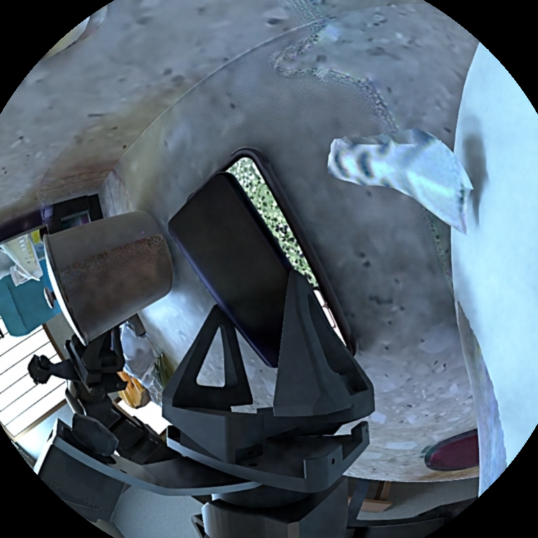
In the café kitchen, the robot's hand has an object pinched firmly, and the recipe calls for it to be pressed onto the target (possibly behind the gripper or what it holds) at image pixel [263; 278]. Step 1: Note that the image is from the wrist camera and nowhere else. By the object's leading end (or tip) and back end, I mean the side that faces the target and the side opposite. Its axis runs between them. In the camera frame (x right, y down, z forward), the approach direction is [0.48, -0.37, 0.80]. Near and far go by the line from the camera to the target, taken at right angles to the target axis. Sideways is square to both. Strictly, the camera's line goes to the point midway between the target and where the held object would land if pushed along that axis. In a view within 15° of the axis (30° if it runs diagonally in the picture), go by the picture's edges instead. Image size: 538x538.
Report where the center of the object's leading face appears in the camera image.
(254,285)

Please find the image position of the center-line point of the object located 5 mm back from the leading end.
(251,289)

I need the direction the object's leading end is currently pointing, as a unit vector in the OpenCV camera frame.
[0.34, -0.42, 0.84]

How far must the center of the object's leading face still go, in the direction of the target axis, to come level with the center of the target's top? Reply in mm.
11 mm

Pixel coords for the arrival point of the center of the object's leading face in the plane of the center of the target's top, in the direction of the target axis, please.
(262,278)

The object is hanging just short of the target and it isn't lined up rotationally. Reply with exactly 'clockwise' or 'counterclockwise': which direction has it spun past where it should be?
counterclockwise

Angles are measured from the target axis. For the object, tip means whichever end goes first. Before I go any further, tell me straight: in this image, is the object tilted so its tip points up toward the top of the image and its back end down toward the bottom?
Yes

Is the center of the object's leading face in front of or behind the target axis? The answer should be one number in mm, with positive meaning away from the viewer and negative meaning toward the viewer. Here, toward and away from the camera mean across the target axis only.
1

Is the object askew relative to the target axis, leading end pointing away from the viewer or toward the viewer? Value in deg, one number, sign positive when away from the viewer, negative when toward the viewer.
5

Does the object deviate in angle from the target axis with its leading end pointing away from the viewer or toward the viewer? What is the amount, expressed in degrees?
Away, 5 degrees

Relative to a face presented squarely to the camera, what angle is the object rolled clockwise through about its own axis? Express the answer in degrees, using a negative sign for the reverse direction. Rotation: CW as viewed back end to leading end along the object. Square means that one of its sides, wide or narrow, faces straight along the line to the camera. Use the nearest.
21
